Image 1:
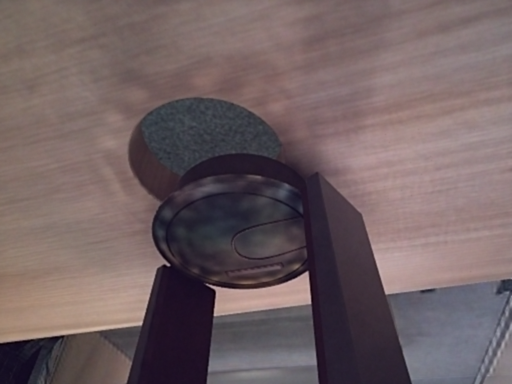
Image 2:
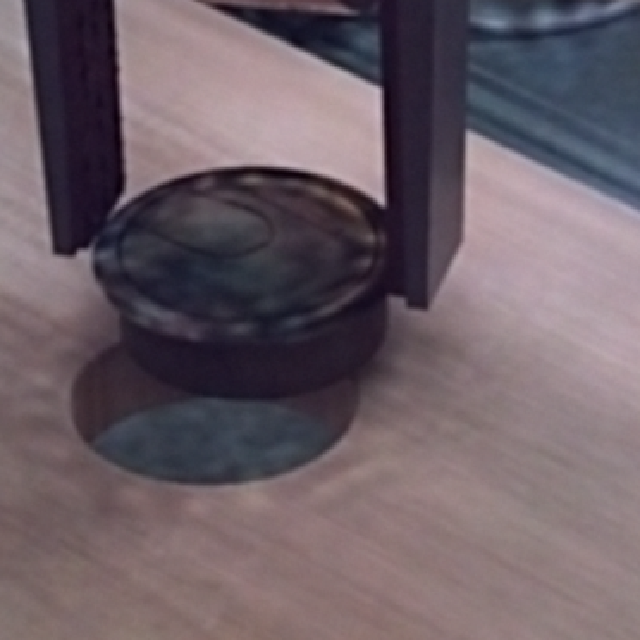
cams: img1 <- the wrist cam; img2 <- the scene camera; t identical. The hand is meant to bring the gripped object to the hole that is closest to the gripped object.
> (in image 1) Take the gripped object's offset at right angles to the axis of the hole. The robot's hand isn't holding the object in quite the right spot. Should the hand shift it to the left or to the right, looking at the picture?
It should shift it to the left.
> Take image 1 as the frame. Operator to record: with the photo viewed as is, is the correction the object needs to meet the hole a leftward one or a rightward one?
Leftward
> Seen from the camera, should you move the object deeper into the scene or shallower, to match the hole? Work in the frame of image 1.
Shallower
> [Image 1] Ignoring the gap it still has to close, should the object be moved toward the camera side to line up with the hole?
Yes
